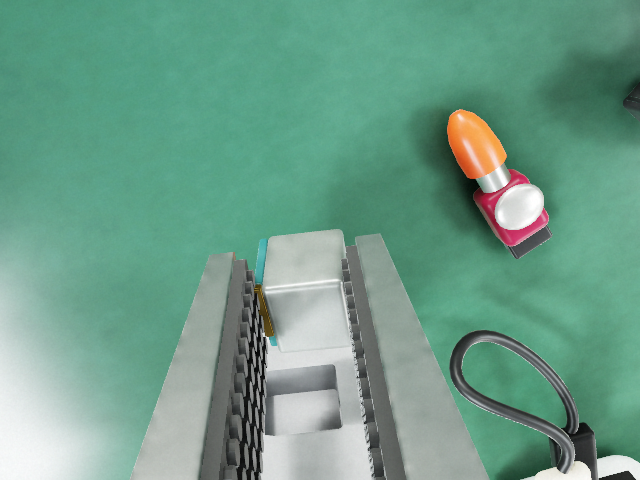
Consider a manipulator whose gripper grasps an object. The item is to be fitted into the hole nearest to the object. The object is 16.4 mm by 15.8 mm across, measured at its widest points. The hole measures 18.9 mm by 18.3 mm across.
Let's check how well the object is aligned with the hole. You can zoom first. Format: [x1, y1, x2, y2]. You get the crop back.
[190, 130, 540, 480]
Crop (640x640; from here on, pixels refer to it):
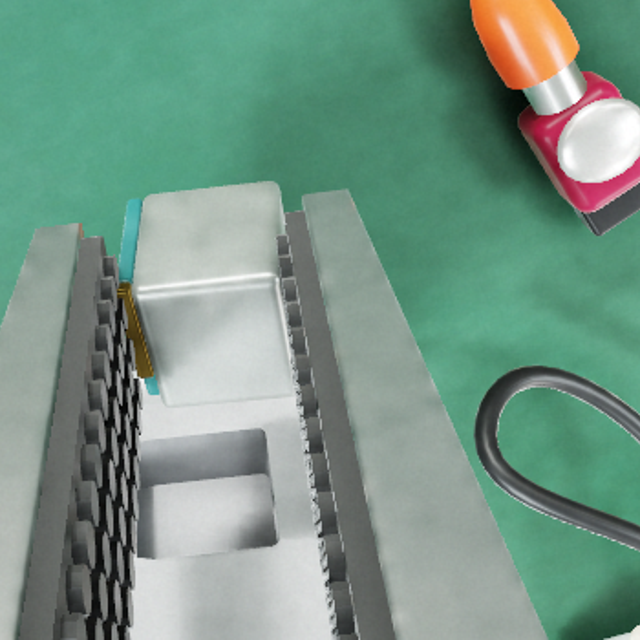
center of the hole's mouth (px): (199, 491)
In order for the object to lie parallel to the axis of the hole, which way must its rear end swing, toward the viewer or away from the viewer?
toward
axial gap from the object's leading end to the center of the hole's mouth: 30 mm
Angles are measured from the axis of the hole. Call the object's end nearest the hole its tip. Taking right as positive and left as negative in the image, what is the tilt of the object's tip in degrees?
5°
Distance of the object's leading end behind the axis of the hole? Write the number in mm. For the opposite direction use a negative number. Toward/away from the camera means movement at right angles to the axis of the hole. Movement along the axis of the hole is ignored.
-4
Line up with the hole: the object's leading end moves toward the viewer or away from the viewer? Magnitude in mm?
4 mm away
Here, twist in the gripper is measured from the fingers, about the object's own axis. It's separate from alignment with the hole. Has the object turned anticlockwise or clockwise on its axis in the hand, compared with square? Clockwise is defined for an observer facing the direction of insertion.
clockwise
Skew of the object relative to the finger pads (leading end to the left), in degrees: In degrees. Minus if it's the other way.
-2
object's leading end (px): (225, 352)
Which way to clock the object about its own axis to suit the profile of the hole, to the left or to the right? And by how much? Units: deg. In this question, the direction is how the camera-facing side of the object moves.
5° right
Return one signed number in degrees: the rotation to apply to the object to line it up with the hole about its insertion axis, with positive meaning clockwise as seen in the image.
-5
